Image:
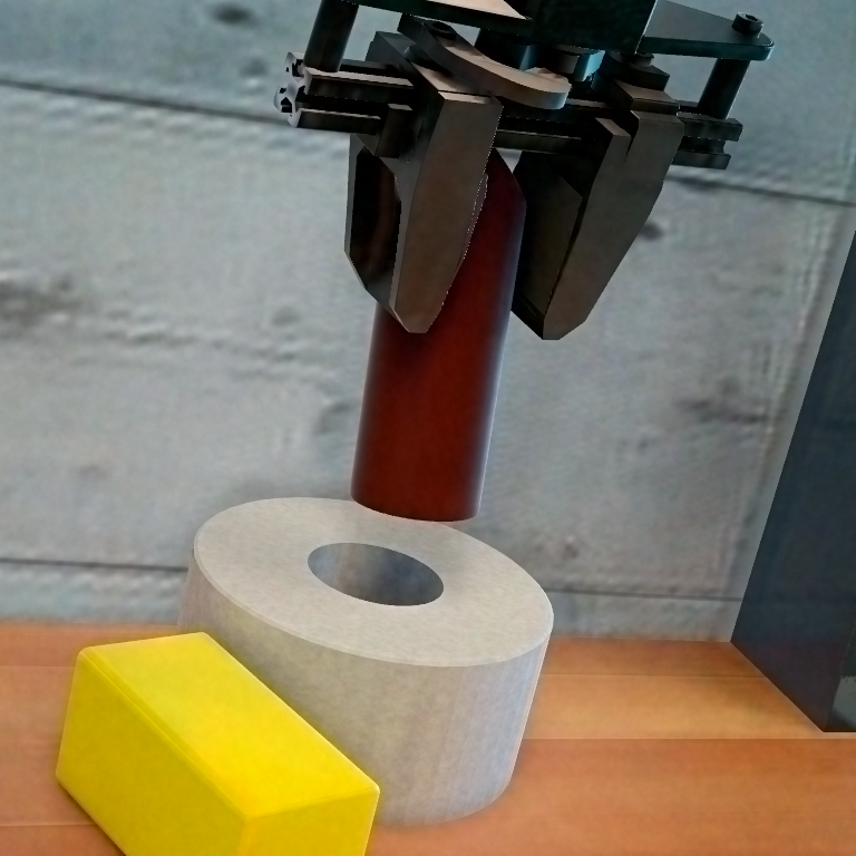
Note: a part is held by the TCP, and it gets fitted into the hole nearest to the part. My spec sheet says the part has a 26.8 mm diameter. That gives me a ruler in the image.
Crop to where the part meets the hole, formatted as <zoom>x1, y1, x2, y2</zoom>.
<zoom>140, 220, 610, 690</zoom>
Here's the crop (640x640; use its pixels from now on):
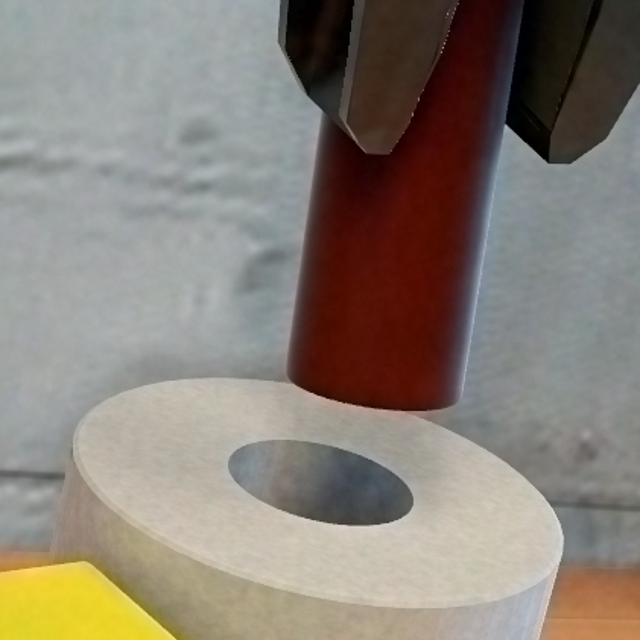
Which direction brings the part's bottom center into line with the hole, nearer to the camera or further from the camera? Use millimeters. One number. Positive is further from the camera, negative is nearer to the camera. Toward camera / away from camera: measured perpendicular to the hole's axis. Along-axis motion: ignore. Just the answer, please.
6
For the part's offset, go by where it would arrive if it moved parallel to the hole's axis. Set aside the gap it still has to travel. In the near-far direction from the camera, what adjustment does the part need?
Move it farther from the camera.
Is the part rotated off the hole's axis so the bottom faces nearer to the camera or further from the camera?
Nearer
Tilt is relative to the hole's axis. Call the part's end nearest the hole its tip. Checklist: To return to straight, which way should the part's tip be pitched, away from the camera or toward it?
The tip should be pitched 7° away from the camera.
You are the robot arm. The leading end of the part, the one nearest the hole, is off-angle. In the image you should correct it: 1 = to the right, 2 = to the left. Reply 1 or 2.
2
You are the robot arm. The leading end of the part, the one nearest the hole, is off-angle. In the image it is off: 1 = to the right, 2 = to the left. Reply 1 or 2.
1
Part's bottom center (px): [372, 386]
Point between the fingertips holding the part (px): [418, 123]
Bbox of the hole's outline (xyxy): [227, 440, 413, 525]
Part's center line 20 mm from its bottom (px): [392, 257]
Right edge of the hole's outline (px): [413, 503]
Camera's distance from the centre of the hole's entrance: 41.1 cm
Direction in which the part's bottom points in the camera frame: [-0.14, 0.97, 0.21]
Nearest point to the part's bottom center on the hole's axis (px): [348, 366]
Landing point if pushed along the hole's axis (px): [344, 502]
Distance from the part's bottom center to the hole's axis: 7 mm
